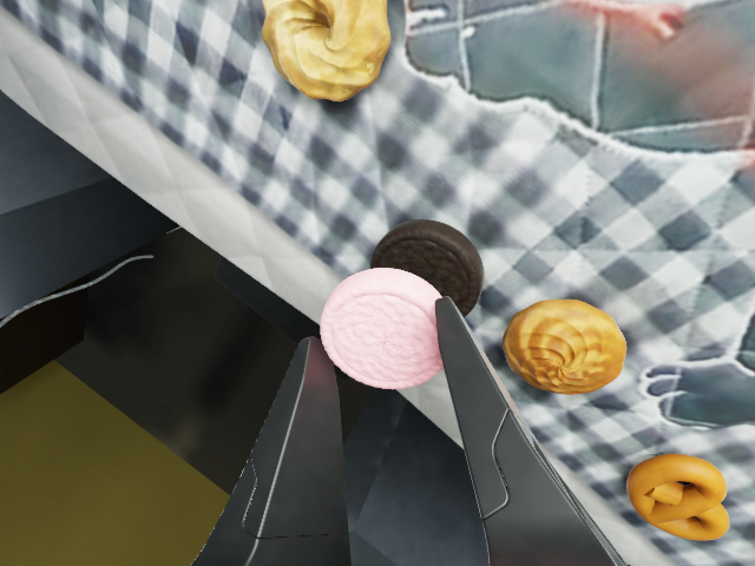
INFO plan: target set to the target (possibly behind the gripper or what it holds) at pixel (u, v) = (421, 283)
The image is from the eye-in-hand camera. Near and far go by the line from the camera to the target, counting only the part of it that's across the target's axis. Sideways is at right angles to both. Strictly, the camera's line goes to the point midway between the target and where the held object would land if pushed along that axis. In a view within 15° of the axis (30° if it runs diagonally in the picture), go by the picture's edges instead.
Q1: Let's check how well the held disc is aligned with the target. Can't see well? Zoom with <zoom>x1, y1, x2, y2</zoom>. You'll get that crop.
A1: <zoom>310, 180, 540, 410</zoom>
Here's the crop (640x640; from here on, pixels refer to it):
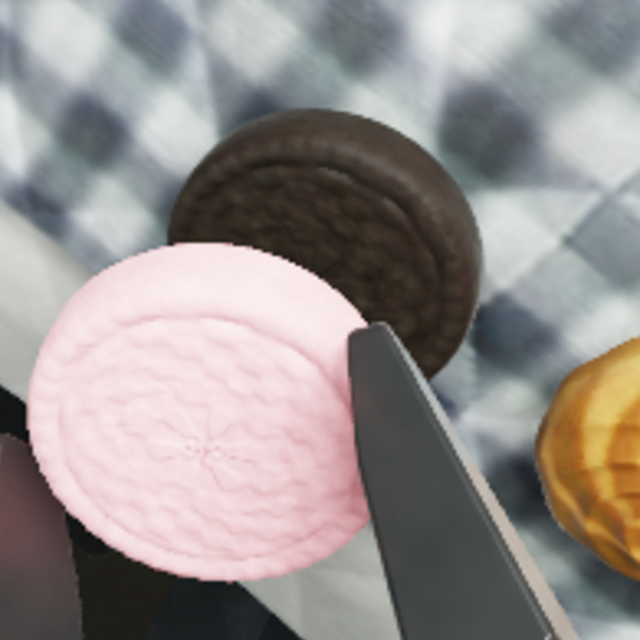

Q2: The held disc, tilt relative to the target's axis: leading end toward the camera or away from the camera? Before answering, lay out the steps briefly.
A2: Leading end at (218, 394)
10 mm back along its center line: (203, 450)
If it were straight, that would be at (184, 450)
The difference has a component of 8.1 px toward the camera
At about 6.71 px/mm, that's 8.1 / 6.71 = 1.2 mm
Its back end leans asin(1.2 / 10) = 7° that way, so its leading end points away from the camera
Answer: away

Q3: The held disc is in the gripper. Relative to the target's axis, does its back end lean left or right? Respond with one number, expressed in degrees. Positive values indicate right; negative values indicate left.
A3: 9

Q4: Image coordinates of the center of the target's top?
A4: (308, 285)

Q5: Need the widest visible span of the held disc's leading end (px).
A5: 352

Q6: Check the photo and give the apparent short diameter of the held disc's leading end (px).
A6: 282

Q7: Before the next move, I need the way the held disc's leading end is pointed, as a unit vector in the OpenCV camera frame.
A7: [0.18, -0.49, 0.85]

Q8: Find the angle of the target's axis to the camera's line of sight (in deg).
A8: 36

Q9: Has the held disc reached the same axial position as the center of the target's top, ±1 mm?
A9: no

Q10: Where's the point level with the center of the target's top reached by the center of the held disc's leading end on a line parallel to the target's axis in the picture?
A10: (285, 280)
